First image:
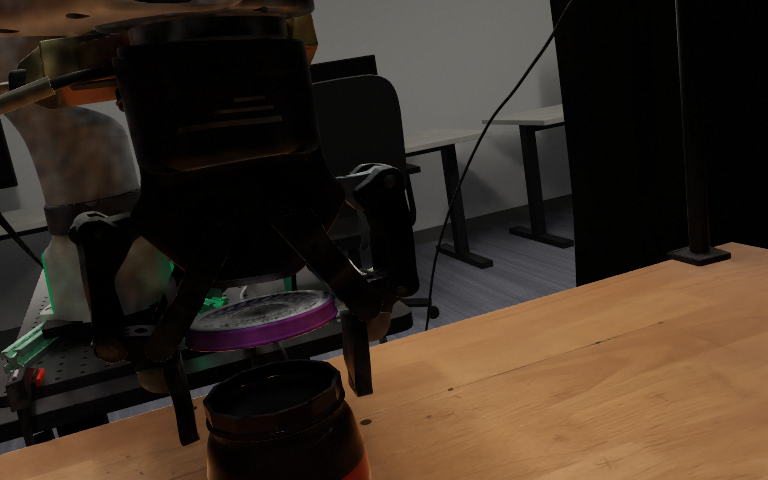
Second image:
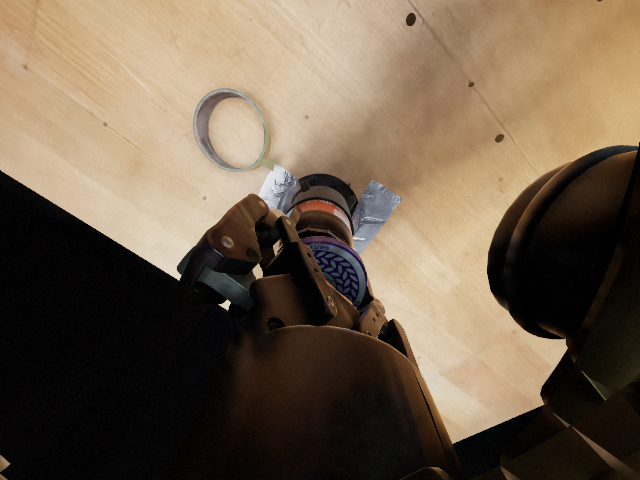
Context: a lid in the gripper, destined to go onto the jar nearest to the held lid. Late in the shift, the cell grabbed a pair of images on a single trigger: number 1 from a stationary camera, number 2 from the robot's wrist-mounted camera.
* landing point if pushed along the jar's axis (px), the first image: (273, 381)
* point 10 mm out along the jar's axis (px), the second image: (312, 272)
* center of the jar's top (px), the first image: (272, 386)
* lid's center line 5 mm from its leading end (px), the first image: (260, 316)
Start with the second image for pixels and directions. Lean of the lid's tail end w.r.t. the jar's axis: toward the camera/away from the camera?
toward
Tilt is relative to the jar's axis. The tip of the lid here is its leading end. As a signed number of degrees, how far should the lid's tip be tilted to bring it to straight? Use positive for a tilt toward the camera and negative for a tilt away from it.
+3°
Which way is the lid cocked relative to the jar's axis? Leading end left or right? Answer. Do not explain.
left
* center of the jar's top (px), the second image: (313, 265)
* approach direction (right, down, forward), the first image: [0.16, 0.96, 0.22]
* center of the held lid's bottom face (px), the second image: (317, 281)
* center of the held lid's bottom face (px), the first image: (262, 327)
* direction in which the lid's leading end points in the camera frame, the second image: [-0.03, -0.36, 0.93]
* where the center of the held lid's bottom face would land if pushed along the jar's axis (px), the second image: (319, 262)
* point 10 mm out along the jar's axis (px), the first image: (267, 365)
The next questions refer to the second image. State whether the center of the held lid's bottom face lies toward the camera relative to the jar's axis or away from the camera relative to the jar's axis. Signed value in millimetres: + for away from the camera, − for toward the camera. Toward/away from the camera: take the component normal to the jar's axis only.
-3
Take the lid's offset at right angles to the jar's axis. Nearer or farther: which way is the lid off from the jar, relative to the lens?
Nearer
